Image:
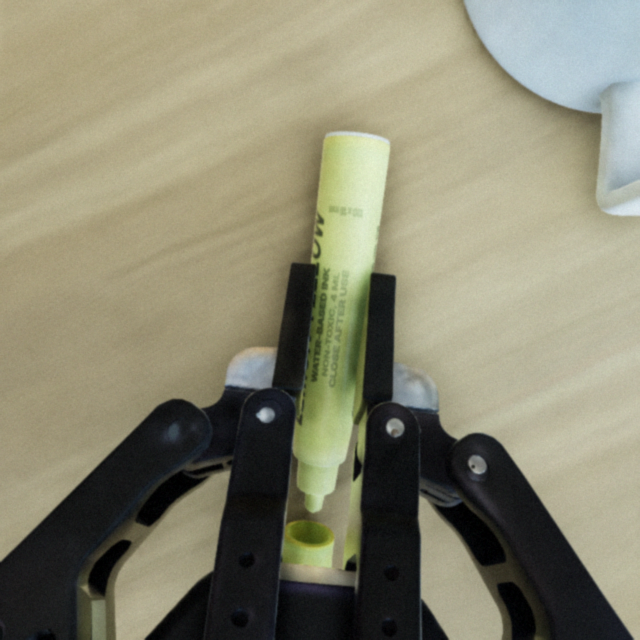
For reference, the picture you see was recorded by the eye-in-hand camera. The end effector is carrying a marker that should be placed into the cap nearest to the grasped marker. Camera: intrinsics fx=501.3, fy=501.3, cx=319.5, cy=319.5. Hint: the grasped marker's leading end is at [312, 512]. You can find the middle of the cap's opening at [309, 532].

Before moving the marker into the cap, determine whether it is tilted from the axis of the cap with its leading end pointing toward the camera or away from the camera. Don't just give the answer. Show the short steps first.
Leading end at [312, 512]
50 mm back along its center line: [331, 356]
If it were straight, that would be at [334, 354]
The difference has a component of 2.0 px toward the camera
At about 0.51 px/mm, that's 2.0 / 0.51 = 3.9 mm
Its tail end leans asin(3.9 / 50) = 4° that way, so its leading end points away from the camera
Answer: away
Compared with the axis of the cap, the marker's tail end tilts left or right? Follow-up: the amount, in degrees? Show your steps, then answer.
Leading end at [312, 512]
50 mm back along its center line: [331, 356]
If it were straight, that would be at [334, 354]
The difference has a component of 3.4 px left
At about 3.36 px/mm, that's 3.4 / 3.36 = 1.0 mm
Its tail end leans asin(1.0 / 50) = 1° that way, so its leading end points right
Answer: left, 1°
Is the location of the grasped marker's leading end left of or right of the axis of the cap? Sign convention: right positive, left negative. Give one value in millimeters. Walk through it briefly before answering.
Leading end at [312, 512], cap at [309, 532]
Gap along the axis ≈ 5.4 mm
Pushed straight in, it lands at [310, 529]
Its miss has a component of 0.4 px right
Scale that way ≈ 3.24 px/mm
Offset = 0.4 / 3.24 = 0.1 mm
Answer: 0.1
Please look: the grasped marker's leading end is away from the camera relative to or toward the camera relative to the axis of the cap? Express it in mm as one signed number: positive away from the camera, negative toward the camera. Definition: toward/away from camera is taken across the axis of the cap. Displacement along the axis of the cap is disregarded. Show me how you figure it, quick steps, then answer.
Leading end at [312, 512], cap at [309, 532]
Gap along the axis ≈ 5.4 mm
Pushed straight in, it lands at [310, 529]
Its miss has a component of 3.5 px away from the camera
Scale that way ≈ 1.63 px/mm
Offset = 3.5 / 1.63 = 2.1 mm
Answer: 2.1
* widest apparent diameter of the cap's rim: 42 px
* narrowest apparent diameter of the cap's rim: 21 px
